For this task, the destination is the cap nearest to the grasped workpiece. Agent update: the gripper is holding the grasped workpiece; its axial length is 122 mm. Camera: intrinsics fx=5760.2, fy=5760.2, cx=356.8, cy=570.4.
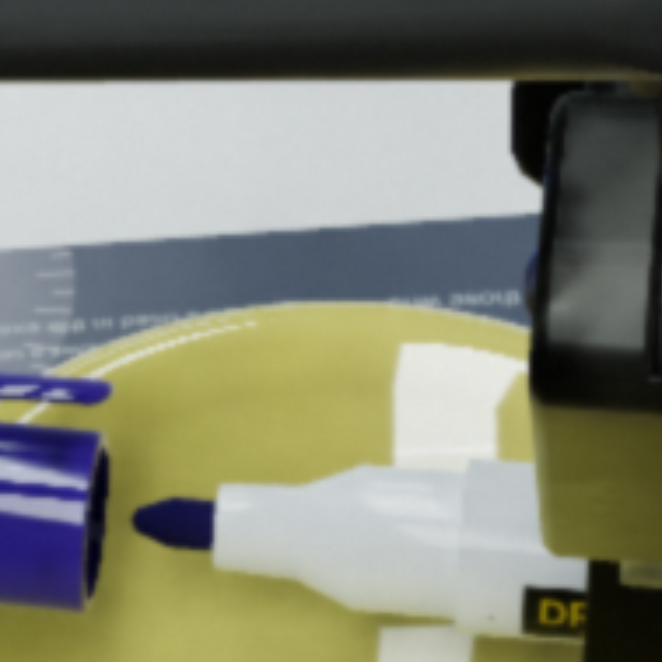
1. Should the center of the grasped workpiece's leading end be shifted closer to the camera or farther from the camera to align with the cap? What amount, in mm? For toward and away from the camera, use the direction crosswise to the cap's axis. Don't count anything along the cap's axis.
Can't tell exactly from this view: probably between 11.0 mm closer and 0.0 mm. I'd look again from closer, or from another side.
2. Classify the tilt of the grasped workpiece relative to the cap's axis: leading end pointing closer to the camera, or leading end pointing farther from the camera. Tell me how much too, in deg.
0 degrees
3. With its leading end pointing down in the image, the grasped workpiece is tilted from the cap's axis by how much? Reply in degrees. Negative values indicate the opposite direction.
1
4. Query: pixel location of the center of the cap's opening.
(96, 523)
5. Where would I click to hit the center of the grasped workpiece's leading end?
(130, 519)
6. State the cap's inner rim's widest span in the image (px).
153 px
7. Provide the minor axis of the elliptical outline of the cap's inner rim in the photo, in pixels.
17 px
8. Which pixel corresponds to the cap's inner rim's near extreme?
(87, 522)
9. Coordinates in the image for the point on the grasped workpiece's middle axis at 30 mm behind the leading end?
(480, 546)
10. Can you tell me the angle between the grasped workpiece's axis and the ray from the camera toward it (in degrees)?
84 degrees
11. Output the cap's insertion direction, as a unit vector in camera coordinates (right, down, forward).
[-0.99, -0.10, 0.07]
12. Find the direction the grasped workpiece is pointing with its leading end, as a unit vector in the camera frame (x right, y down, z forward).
[-0.99, -0.08, 0.06]
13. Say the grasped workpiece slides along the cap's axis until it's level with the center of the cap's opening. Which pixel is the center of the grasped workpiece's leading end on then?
(99, 516)
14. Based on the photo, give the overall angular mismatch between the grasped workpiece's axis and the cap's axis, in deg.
1 degree
